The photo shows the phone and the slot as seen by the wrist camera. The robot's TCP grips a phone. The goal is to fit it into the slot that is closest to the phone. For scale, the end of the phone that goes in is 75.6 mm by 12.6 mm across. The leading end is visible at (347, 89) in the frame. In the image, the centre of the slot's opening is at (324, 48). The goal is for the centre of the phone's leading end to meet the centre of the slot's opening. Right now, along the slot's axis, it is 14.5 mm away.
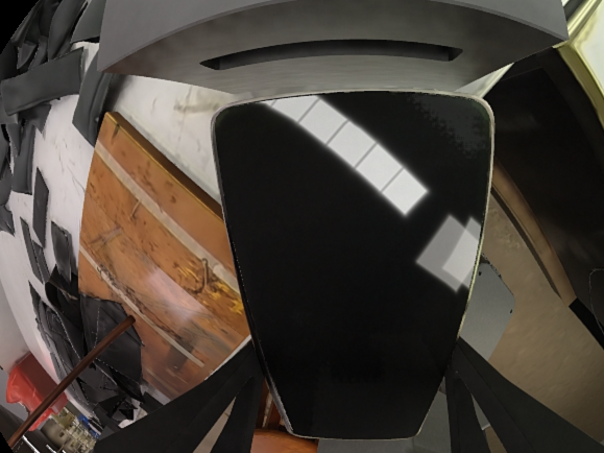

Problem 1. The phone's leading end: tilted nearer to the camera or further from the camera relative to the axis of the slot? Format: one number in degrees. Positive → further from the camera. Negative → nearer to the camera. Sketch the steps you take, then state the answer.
Leading end at (347, 89)
50 mm back along its center line: (354, 265)
If it were straight, that would be at (345, 266)
The difference has a component of 1.3 px further from the camera
At about 1.57 px/mm, that's 1.3 / 1.57 = 0.8 mm
Its tail end leans asin(0.8 / 50) = 1° that way, so its leading end points nearer to the camera
Final answer: -1
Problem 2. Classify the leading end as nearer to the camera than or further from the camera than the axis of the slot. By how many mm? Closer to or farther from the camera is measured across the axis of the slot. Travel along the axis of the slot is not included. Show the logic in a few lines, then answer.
Leading end at (347, 89), slot at (324, 48)
Gap along the axis ≈ 14.5 mm
Pushed straight in, it lands at (347, 39)
Its miss has a component of 9.5 px nearer to the camera
Scale that way ≈ 1.2 px/mm
Offset = 9.5 / 1.2 = 7.9 mm
Final answer: Nearer, 7.9 mm
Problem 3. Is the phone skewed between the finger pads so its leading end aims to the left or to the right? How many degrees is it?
0°
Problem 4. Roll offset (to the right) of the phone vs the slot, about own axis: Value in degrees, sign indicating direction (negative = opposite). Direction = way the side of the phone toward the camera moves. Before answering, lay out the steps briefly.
Across its leading end, its midline runs from (222, 106) to (477, 95)
Matched to the slot, that would run from (224, 106) to (479, 95)
So it's rolled about 2° to the right
Final answer: 2
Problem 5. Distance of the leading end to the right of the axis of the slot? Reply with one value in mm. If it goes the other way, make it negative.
6.2
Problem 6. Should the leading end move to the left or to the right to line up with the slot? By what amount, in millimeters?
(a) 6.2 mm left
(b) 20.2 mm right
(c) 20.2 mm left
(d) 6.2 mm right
a
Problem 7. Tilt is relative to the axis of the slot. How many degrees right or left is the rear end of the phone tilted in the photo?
3° right.
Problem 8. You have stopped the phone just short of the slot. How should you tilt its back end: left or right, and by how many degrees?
Left, 3°
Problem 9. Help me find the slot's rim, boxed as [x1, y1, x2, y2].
[195, 49, 465, 71]
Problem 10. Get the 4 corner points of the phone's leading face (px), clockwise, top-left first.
(211, 105), (487, 93), (468, 97), (231, 107)
